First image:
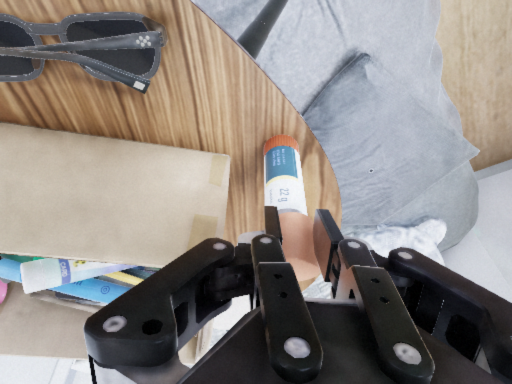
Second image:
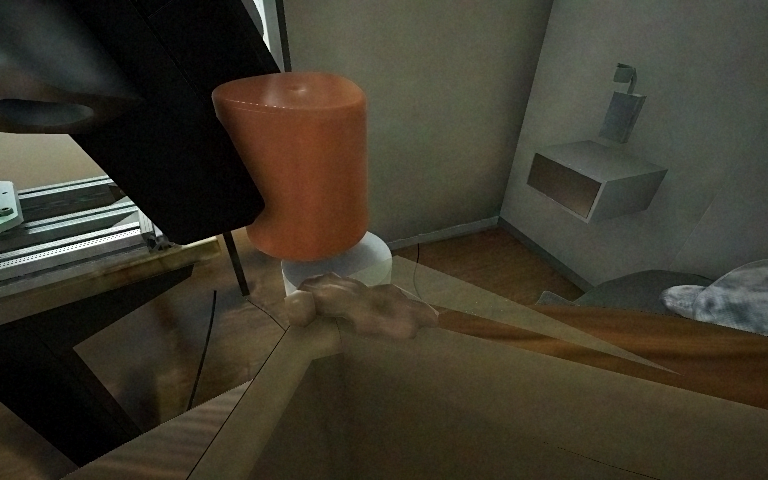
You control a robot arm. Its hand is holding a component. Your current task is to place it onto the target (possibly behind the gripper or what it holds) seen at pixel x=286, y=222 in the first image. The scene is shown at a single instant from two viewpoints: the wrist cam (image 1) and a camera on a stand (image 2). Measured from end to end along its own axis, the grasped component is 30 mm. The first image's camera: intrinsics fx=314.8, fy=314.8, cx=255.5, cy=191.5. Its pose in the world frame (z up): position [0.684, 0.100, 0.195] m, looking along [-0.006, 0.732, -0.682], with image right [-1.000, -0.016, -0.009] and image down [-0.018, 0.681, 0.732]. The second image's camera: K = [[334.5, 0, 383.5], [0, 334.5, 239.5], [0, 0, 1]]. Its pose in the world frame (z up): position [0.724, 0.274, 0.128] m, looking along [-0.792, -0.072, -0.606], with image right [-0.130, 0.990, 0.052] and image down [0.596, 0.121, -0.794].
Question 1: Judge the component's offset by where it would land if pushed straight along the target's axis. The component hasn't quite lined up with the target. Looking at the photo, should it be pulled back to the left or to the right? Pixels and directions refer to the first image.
It should be pulled back to the left.
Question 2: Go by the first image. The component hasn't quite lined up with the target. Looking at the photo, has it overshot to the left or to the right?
It has overshot to the right.
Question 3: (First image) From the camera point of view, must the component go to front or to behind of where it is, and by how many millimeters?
To behind, 7 mm
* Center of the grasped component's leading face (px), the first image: [290, 226]
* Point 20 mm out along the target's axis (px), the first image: [288, 249]
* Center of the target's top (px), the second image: [337, 256]
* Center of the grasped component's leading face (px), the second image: [309, 222]
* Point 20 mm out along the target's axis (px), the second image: [334, 184]
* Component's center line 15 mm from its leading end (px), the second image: [303, 163]
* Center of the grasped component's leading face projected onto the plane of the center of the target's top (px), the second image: [312, 250]
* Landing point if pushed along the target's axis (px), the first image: [289, 215]
